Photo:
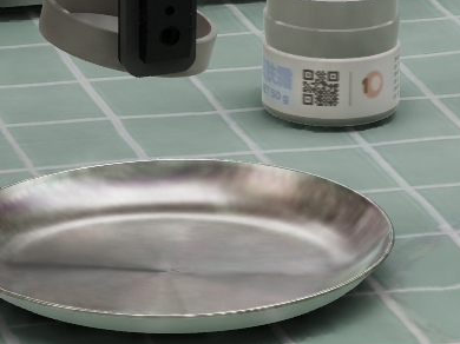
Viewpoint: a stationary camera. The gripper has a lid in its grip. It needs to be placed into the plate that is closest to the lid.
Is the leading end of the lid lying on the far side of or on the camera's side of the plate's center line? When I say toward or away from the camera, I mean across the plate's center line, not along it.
far side
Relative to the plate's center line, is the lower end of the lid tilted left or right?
left
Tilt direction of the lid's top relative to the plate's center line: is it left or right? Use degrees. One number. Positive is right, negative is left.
13
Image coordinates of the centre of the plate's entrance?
[166, 236]
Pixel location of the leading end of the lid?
[123, 46]
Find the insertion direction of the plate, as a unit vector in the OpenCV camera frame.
[-0.03, 0.95, 0.32]
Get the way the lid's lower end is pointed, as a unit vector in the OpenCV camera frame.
[-0.25, 0.92, 0.30]
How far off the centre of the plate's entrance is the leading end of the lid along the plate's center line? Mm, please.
57.8 mm
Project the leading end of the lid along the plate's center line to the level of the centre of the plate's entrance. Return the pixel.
[123, 226]
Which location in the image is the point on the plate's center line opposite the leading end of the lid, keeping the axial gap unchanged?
[166, 55]
